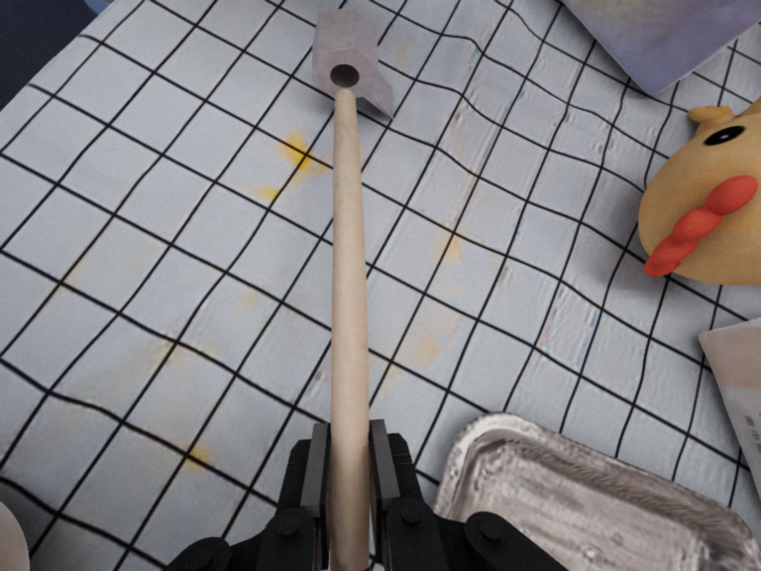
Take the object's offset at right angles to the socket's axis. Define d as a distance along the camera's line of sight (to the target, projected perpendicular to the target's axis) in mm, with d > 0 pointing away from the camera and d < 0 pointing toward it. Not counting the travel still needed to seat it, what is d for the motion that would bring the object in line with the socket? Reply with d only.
2
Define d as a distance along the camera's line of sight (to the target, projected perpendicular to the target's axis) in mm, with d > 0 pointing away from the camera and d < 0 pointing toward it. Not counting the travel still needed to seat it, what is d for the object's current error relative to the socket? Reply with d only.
-2
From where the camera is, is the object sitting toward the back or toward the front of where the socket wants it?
front
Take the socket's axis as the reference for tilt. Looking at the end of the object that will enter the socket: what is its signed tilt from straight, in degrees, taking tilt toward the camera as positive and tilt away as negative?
-13.6°
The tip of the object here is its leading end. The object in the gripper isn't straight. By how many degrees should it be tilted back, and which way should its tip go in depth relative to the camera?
13.6°, tip toward the camera
